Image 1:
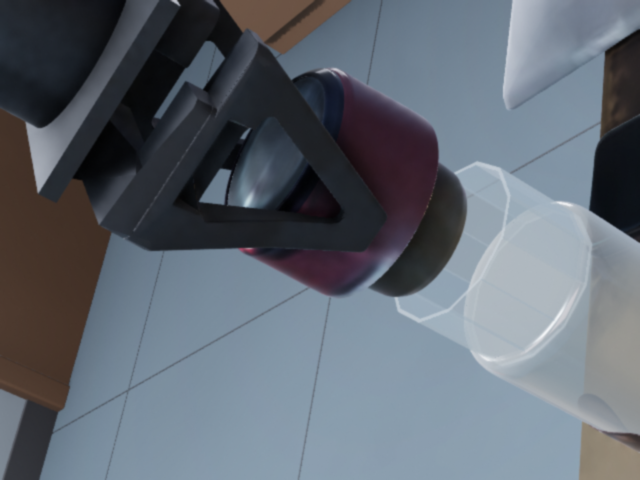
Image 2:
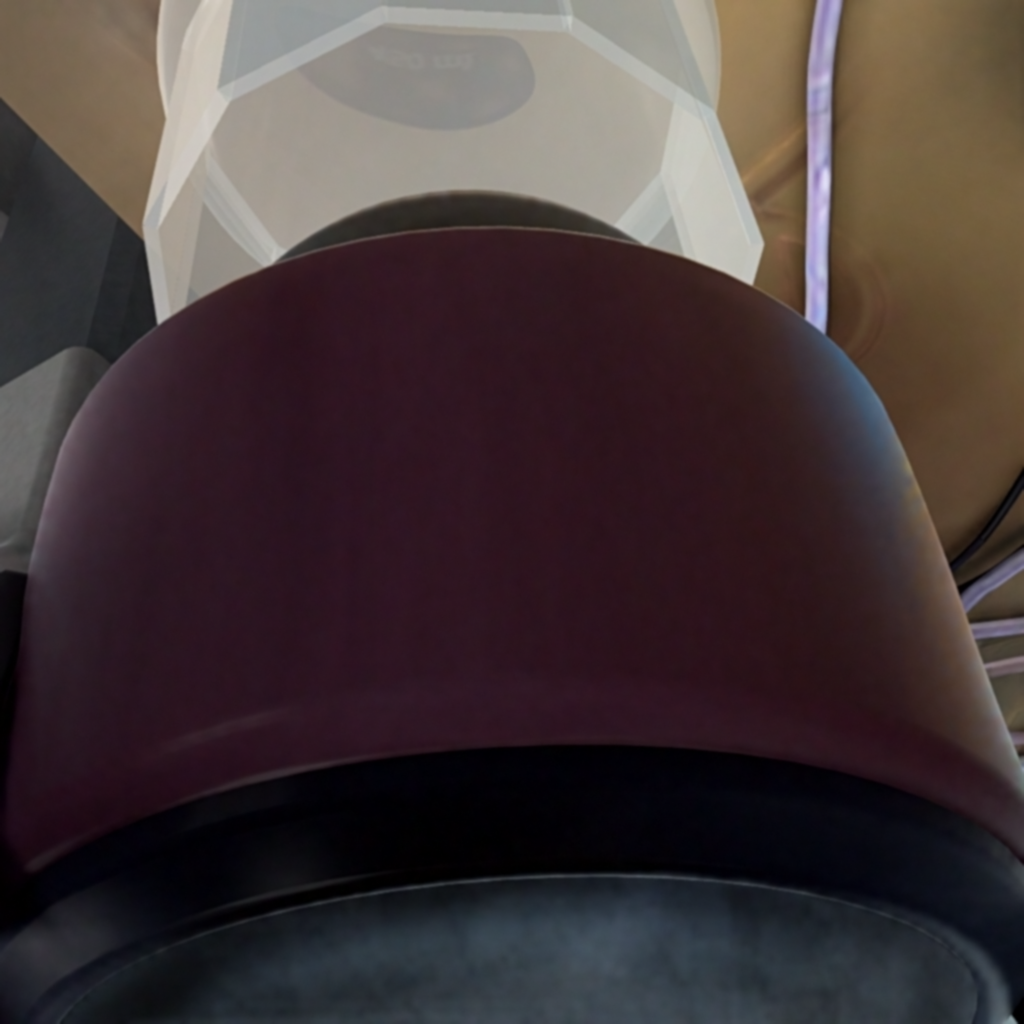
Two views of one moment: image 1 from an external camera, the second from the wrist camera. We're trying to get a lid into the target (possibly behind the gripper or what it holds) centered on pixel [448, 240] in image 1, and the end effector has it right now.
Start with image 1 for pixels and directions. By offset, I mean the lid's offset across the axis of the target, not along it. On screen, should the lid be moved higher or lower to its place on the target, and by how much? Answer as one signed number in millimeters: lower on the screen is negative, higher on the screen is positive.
+3.0 mm
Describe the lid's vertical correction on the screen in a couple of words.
Move it up
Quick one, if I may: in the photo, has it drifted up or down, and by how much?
Down, 3.0 mm
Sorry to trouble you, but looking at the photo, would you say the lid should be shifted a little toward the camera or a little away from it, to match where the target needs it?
away
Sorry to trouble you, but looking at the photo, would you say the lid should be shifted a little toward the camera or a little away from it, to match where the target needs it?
away
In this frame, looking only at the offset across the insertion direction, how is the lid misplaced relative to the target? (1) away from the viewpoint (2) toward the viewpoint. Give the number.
2
